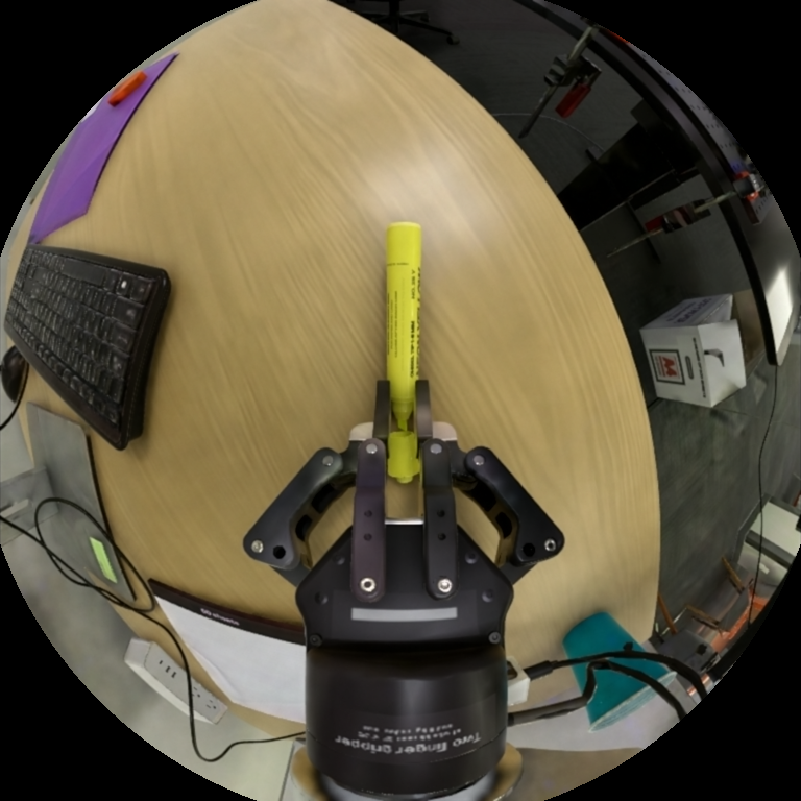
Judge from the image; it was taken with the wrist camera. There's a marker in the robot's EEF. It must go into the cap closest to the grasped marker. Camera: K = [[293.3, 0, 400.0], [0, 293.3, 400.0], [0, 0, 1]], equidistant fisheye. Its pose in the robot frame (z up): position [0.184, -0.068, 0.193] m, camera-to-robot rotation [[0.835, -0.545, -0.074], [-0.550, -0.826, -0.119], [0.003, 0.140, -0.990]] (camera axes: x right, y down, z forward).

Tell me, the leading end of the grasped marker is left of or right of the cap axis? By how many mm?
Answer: Right, 2.2 mm
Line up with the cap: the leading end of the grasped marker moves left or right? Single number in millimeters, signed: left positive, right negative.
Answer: 2.2
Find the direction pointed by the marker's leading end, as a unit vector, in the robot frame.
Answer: [-0.54, -0.81, -0.20]
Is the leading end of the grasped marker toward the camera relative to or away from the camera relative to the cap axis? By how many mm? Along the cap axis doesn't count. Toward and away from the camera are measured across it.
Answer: Hard to tell from this view: somewhere between 0.0 mm and 10.0 mm away. I'd look again from closer, or from another side.
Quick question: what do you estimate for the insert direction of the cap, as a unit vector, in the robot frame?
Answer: [-0.47, -0.88, 0.00]
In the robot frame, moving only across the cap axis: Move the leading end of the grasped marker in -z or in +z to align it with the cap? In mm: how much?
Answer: Hard to tell from this view: somewhere between 0.0 mm and 10.0 mm +z. A closer look or another angle would help.
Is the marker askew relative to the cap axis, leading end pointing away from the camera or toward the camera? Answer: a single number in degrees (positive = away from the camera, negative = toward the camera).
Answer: 12
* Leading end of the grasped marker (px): [403, 430]
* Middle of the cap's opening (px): [400, 434]
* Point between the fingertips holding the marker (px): [402, 392]
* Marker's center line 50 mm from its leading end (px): [404, 343]
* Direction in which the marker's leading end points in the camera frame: [-0.01, 0.94, 0.34]
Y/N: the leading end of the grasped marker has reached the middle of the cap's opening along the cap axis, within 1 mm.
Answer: Yes
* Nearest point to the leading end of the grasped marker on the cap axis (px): [400, 432]
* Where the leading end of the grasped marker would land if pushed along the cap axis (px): [404, 431]
